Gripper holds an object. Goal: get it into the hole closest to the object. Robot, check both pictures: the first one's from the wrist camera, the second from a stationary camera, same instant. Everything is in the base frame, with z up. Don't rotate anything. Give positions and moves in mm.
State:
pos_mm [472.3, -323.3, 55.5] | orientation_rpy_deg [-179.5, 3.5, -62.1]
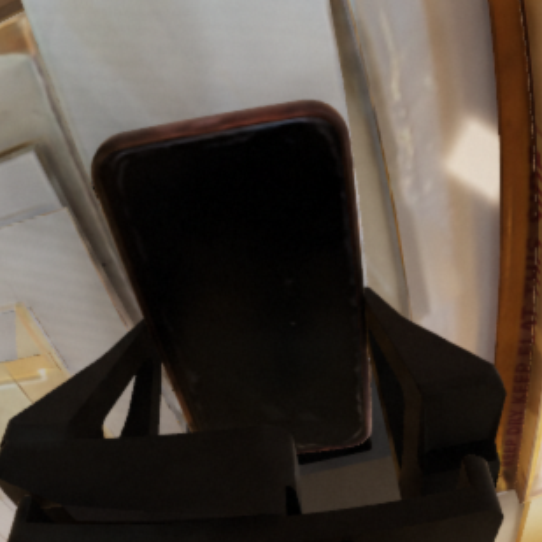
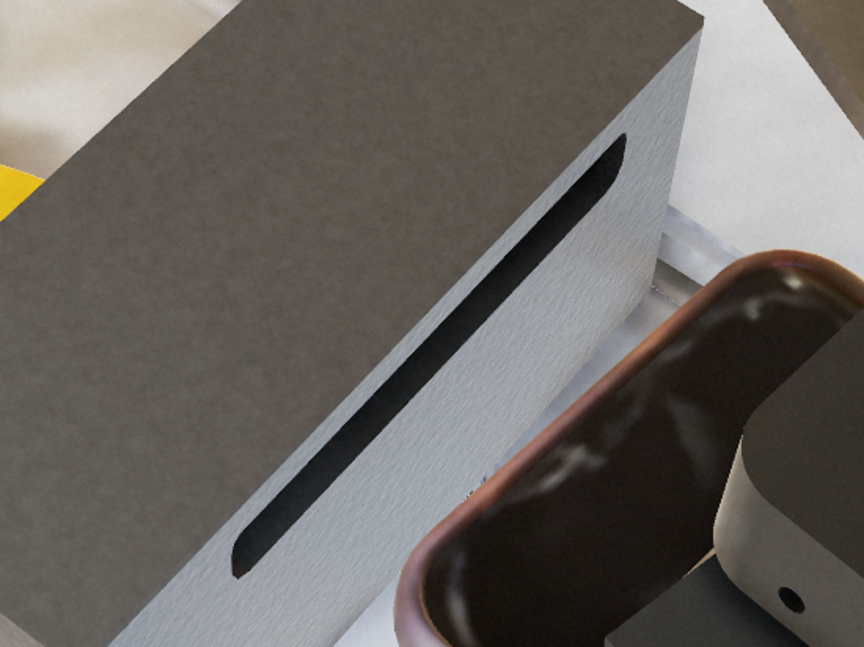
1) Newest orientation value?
[-179.5, 3.5, -62.1]

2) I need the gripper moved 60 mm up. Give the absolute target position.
[472.3, -323.3, 115.5]
